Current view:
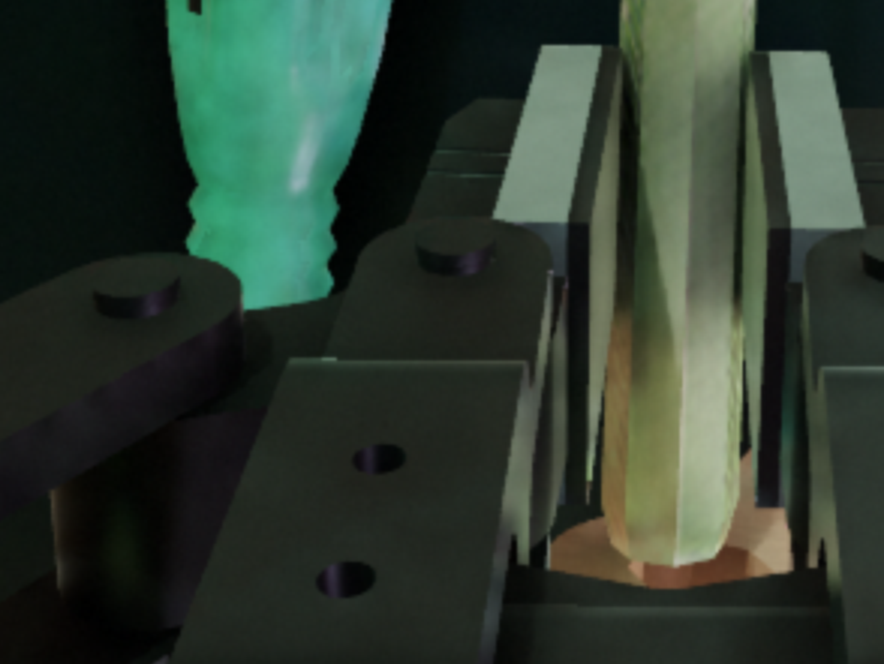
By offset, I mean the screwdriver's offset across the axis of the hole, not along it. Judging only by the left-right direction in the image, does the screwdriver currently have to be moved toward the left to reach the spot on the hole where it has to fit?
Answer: No

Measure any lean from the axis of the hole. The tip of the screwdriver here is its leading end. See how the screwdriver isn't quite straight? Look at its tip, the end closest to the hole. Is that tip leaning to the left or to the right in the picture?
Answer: Right
